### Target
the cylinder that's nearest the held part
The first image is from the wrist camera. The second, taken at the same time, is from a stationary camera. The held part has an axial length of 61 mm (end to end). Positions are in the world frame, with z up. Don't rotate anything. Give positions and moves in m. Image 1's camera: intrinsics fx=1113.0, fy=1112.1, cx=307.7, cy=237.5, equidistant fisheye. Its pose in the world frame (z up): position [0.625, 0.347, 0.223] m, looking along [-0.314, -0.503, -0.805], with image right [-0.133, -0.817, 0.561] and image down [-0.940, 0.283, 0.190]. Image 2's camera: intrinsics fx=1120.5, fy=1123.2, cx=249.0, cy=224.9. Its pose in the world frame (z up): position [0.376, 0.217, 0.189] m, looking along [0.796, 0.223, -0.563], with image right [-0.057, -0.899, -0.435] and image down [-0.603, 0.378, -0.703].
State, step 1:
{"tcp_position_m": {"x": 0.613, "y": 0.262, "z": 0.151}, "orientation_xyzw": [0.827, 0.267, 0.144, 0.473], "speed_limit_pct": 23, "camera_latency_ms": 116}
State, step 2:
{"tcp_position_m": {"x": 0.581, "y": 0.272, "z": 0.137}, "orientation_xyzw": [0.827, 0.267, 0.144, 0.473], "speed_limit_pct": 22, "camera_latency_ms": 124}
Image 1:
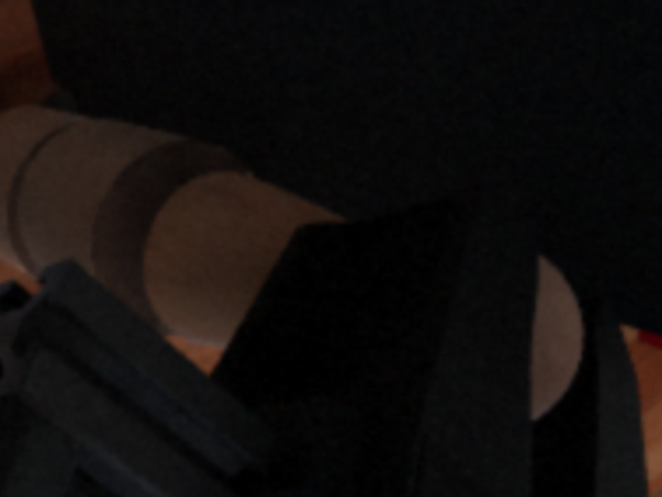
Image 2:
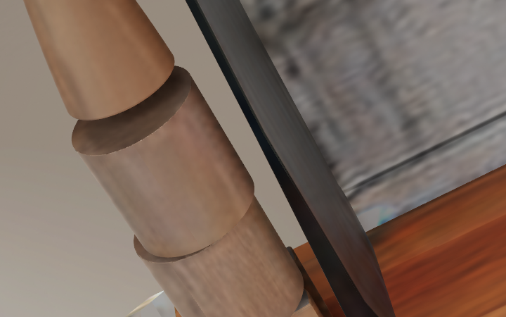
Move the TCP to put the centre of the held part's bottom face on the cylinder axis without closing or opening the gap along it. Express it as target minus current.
{"x": 0.002, "y": 0.002, "z": 0.000}

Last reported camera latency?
124 ms

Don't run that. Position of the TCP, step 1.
{"x": 0.613, "y": 0.262, "z": 0.151}
